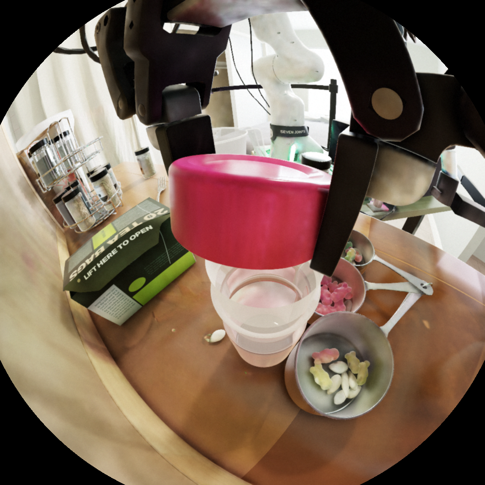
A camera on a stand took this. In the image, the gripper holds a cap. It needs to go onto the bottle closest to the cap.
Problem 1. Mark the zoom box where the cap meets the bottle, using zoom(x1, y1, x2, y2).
zoom(140, 80, 430, 370)
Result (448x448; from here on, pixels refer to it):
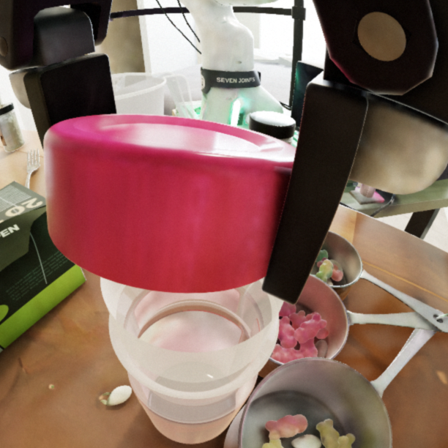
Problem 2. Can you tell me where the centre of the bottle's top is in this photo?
(194, 307)
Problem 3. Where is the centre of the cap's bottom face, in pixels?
(169, 216)
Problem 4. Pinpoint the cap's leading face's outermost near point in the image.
(173, 294)
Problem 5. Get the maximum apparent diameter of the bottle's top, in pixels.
168 px
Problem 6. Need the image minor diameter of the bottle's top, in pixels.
141 px
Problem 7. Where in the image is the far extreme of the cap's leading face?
(166, 180)
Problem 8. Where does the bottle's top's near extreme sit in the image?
(198, 390)
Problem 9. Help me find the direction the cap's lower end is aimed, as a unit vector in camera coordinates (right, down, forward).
[-0.08, 0.84, 0.53]
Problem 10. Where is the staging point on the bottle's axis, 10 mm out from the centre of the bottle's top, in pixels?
(194, 286)
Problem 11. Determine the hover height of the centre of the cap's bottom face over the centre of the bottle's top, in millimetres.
30 mm
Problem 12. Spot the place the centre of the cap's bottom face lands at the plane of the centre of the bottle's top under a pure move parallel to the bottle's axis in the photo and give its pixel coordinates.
(175, 294)
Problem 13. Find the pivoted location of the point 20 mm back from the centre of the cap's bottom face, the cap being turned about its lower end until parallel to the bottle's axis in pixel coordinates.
(161, 132)
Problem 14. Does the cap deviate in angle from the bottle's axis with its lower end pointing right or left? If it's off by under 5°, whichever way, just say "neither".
left
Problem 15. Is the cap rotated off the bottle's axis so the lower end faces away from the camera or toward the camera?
toward
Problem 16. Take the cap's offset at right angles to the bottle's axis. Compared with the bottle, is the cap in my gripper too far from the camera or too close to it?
It's too far from the camera.
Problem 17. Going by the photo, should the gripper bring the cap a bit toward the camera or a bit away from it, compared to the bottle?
A bit toward the camera, 5 mm.
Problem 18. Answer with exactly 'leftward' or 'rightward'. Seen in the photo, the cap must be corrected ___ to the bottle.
rightward
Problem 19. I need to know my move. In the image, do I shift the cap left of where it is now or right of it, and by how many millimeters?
Right of it, 5 mm
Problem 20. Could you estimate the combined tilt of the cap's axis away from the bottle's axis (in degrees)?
16.5°
